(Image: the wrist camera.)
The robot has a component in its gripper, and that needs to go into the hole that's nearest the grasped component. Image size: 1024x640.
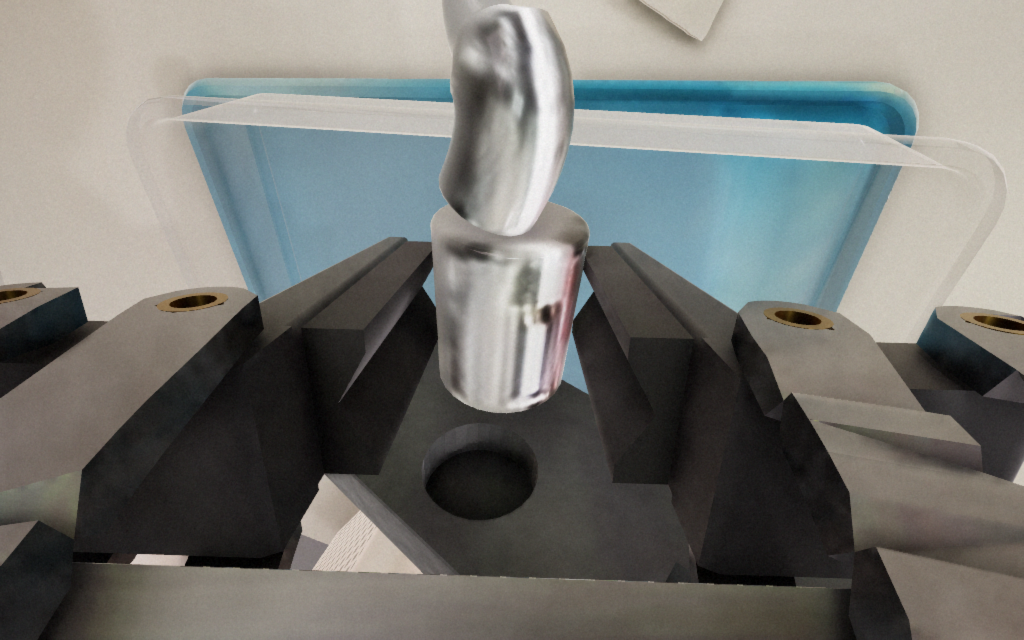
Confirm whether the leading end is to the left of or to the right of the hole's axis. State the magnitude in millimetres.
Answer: Right, 4 mm
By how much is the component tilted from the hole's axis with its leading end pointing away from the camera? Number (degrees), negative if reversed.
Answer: +1
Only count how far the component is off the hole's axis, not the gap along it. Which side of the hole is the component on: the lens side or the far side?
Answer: the far side
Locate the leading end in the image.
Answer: (501,369)
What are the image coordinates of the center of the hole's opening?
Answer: (480,466)
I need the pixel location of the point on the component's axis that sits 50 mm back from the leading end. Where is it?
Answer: (514,172)
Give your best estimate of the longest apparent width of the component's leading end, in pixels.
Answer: 123 px
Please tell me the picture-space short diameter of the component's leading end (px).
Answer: 82 px
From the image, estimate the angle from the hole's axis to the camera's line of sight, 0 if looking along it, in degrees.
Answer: 37 degrees
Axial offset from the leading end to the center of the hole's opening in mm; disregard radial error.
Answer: 32 mm
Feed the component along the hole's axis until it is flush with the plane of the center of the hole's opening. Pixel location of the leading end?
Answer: (495,452)
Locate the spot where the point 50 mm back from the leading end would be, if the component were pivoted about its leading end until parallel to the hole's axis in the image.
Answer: (514,171)
